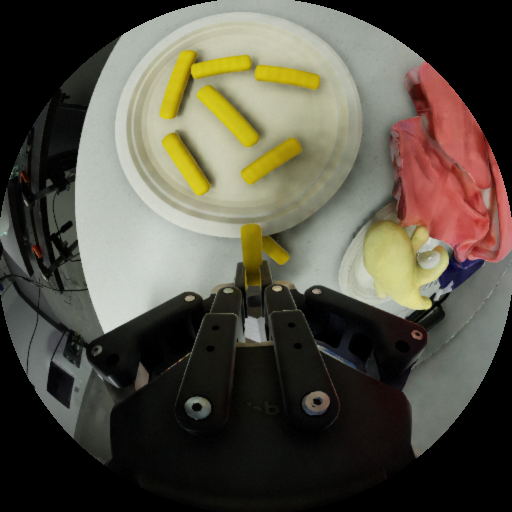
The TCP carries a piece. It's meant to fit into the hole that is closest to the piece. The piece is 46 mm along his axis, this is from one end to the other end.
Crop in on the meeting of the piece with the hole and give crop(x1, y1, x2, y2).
crop(190, 190, 310, 310)
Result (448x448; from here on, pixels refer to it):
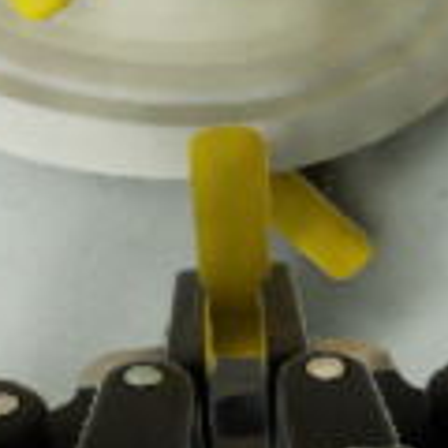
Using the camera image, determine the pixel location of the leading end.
[239, 348]
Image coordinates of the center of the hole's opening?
[245, 414]
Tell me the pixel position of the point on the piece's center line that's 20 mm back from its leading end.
[234, 265]
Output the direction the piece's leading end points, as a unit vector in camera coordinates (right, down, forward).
[0.03, 0.81, 0.58]
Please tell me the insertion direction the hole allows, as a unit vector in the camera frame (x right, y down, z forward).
[0.10, 0.82, 0.57]
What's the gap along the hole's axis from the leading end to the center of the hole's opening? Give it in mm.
12.1 mm
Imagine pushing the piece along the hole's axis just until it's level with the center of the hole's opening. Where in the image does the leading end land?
[245, 390]
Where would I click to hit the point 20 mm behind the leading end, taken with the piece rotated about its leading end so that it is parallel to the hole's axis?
[227, 265]
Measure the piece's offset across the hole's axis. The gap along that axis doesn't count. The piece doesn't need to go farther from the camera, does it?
No, it doesn't.
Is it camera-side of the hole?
No.
